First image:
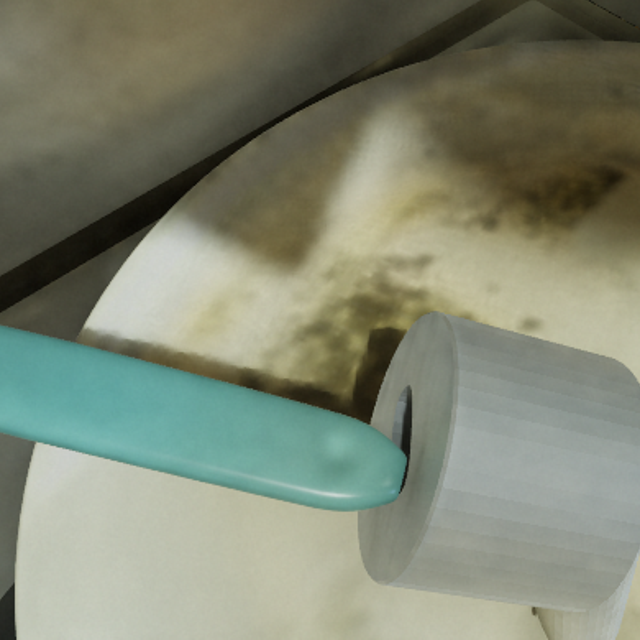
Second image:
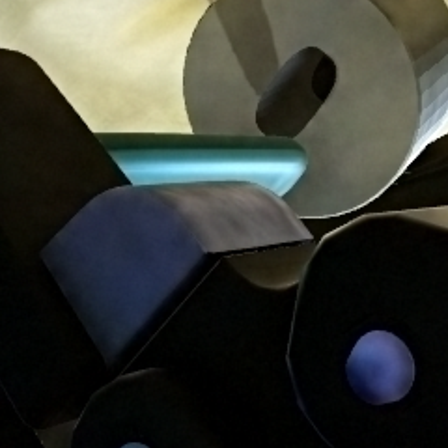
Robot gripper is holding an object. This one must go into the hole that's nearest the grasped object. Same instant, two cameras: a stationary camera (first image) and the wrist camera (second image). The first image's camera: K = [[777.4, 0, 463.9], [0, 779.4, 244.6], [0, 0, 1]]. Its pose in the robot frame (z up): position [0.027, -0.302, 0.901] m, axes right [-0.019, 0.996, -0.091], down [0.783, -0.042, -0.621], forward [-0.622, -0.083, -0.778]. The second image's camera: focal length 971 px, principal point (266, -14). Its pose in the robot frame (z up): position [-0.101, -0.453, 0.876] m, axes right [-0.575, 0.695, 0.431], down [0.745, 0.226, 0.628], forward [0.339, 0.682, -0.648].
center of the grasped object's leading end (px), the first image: (402, 478)
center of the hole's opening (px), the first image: (401, 440)
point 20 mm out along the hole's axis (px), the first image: (288, 416)
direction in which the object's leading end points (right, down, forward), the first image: [0.96, 0.26, 0.05]
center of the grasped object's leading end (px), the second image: (292, 172)
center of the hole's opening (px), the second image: (294, 95)
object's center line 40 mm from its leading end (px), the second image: (175, 179)
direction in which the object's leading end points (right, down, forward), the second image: [0.44, 0.14, 0.89]
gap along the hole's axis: 2 mm
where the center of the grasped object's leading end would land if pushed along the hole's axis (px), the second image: (296, 168)
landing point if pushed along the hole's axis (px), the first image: (416, 481)
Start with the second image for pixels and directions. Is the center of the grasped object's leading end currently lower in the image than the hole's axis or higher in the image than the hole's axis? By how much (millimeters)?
lower, 14 mm
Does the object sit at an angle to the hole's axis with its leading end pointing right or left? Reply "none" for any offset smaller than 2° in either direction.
right
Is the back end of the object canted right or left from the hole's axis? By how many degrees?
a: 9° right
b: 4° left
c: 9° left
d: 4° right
b
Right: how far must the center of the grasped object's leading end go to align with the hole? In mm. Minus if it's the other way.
0
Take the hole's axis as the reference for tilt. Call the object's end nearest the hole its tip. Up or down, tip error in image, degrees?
Down 15°
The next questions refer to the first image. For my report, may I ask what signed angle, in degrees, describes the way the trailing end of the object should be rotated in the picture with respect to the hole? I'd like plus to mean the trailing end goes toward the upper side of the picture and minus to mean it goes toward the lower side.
-3°
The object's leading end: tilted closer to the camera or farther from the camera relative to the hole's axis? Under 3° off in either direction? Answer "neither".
closer
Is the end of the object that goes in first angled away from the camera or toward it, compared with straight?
toward
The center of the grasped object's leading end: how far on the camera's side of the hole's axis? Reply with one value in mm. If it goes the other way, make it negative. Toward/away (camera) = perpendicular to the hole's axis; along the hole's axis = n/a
12
